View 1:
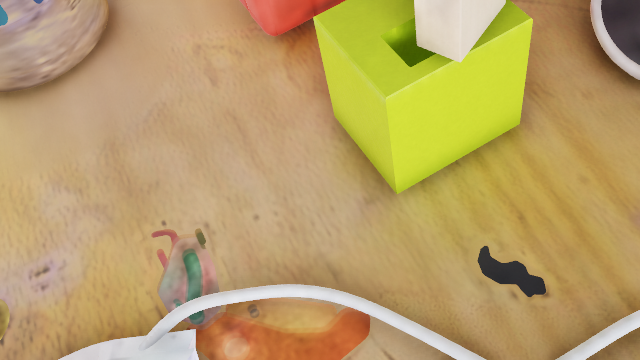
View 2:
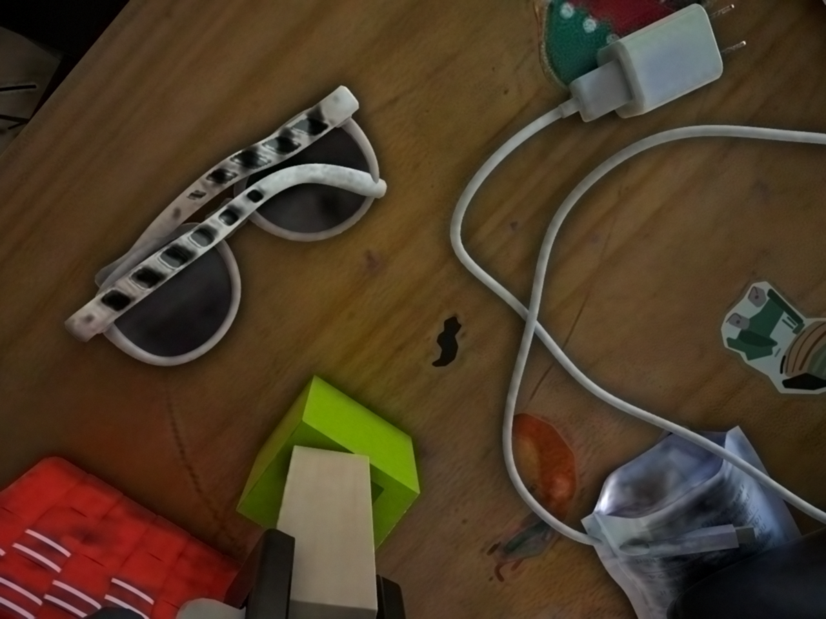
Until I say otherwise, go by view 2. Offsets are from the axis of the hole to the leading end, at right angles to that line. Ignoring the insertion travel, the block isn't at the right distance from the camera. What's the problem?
It's too close to the camera.
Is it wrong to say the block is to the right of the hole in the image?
Yes
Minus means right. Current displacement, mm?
4.2 mm
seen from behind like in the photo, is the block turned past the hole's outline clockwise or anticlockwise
anticlockwise
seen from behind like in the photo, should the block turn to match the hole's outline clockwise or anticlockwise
clockwise
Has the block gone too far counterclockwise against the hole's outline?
Yes
